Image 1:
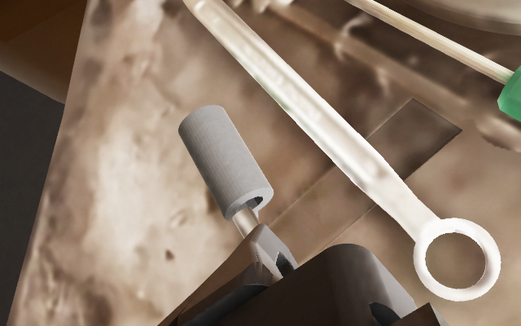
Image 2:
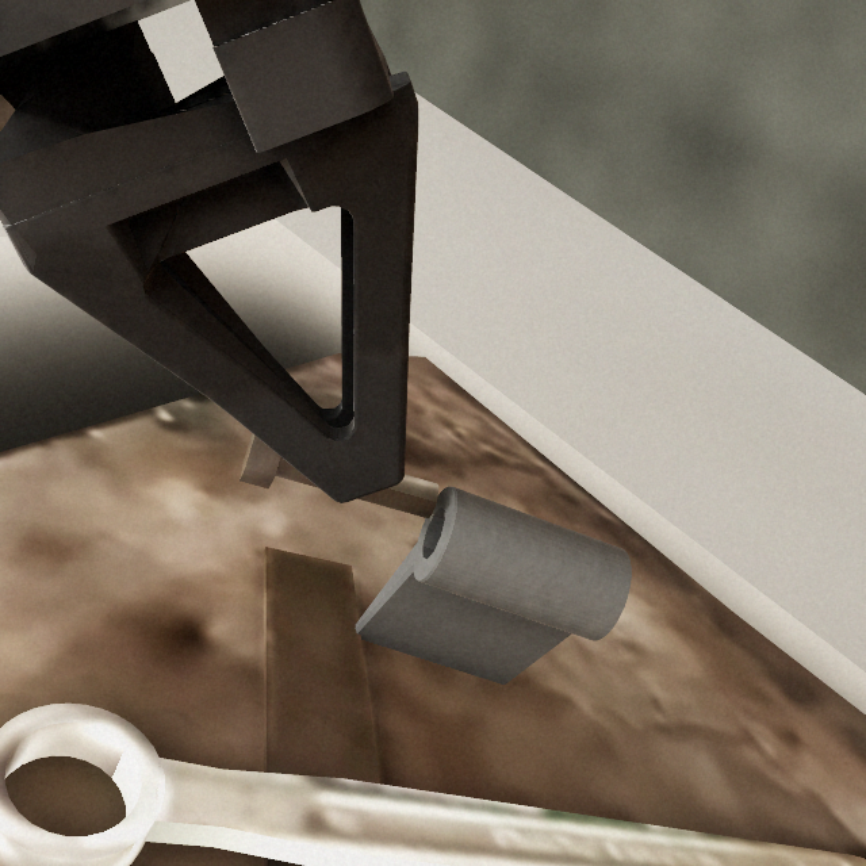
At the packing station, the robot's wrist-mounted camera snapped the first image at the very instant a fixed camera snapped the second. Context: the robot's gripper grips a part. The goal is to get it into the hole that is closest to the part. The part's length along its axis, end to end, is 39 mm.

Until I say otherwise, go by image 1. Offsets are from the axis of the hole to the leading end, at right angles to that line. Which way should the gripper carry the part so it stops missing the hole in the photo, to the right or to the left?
It should carry it to the right.

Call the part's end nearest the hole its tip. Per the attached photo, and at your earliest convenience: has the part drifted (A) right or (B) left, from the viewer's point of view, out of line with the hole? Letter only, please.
B

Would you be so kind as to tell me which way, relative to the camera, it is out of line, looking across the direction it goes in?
Toward the camera

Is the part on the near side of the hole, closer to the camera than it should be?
Yes

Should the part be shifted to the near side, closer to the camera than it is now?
No

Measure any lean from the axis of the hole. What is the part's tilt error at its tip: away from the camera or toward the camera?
The tip is off by 4° toward the camera.

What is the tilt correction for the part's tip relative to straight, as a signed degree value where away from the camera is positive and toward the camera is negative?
+4°
